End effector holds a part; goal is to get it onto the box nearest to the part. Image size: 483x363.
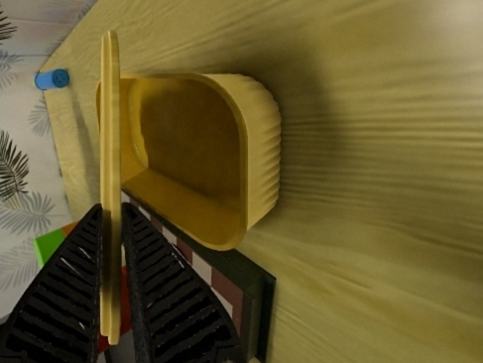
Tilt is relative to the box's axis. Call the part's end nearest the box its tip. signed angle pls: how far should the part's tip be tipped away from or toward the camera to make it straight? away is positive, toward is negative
+22.6°

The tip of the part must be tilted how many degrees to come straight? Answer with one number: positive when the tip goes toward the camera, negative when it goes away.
-22.6°

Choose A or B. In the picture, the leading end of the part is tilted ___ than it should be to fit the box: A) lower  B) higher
A

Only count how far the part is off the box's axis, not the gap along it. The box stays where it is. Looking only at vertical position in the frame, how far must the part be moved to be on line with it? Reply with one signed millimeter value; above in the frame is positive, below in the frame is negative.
+7.4 mm

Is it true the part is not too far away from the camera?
Yes

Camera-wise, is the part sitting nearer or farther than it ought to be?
nearer
